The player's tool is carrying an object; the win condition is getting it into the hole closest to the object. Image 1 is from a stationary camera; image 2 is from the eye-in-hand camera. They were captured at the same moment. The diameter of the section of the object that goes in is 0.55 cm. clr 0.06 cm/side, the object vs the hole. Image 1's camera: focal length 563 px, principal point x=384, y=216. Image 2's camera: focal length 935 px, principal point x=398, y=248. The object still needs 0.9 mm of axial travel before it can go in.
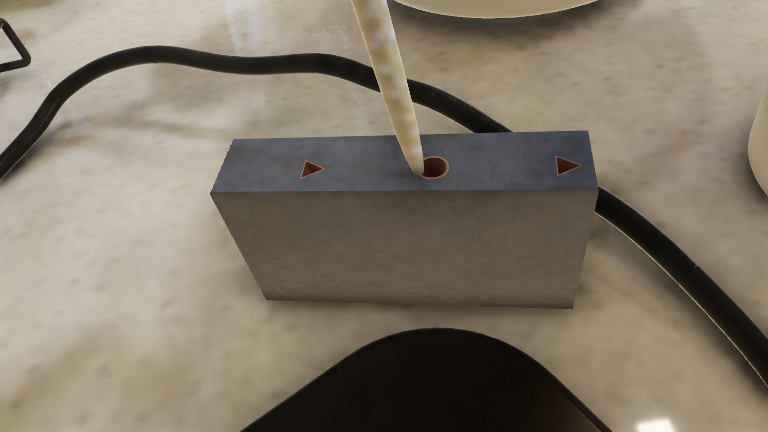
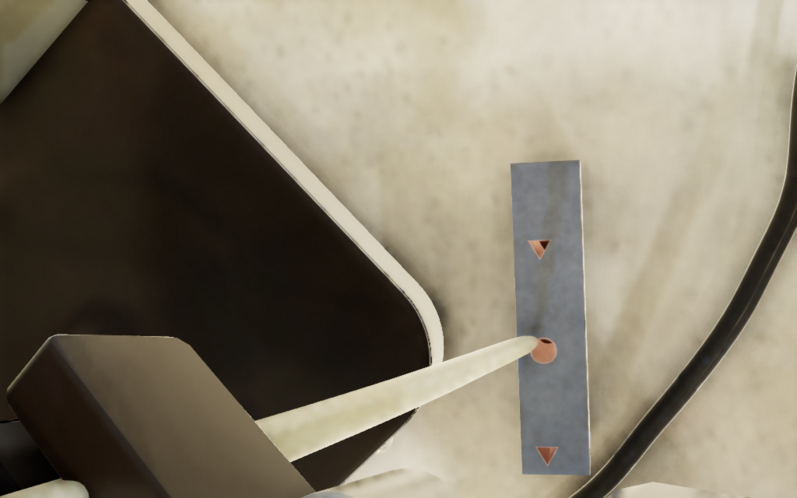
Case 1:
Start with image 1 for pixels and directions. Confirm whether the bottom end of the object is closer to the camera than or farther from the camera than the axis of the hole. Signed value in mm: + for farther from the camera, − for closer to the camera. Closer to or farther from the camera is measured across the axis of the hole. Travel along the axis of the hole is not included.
-2
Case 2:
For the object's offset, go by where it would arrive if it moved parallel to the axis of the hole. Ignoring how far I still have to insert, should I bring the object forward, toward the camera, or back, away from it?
I should bring it back.
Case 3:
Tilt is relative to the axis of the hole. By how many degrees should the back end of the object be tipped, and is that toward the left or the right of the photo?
6°, toward the right.
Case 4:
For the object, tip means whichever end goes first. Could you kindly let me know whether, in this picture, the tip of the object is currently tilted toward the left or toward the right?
The tip is tilted toward the right.
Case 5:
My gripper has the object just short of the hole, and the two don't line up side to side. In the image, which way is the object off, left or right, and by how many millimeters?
Left, 3 mm
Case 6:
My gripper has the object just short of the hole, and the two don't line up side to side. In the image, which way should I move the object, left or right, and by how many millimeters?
Right, 3 mm
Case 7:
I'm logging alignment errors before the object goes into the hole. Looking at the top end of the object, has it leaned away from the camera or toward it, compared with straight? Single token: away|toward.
toward
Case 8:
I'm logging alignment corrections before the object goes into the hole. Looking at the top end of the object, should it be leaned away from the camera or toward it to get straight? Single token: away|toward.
away
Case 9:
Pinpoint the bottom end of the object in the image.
x=419, y=172
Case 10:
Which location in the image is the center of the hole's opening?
x=432, y=167
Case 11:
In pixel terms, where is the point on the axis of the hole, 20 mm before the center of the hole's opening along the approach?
x=426, y=99
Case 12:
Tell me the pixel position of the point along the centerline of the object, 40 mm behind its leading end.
x=378, y=36
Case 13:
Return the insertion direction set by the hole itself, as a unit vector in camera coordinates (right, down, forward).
[0.13, 0.65, 0.75]
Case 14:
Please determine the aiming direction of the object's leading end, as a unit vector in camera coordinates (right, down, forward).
[0.23, 0.54, 0.81]
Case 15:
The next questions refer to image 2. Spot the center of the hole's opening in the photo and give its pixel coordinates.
x=543, y=350
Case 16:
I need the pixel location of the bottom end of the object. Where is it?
x=534, y=341
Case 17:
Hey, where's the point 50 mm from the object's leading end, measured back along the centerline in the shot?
x=494, y=356
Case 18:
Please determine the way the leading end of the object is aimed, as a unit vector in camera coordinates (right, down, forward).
[0.33, 0.02, 0.94]
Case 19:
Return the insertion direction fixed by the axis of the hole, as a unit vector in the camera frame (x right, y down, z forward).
[0.20, -0.06, 0.98]
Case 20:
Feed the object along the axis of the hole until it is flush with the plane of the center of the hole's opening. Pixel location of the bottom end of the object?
x=534, y=340
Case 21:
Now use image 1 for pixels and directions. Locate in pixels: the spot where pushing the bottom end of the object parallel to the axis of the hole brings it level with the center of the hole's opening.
x=419, y=175
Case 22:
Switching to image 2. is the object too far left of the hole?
yes
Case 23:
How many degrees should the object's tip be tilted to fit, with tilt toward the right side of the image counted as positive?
-8°
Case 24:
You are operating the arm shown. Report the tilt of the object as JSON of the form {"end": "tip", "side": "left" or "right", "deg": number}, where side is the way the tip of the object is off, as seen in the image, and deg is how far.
{"end": "tip", "side": "right", "deg": 8}
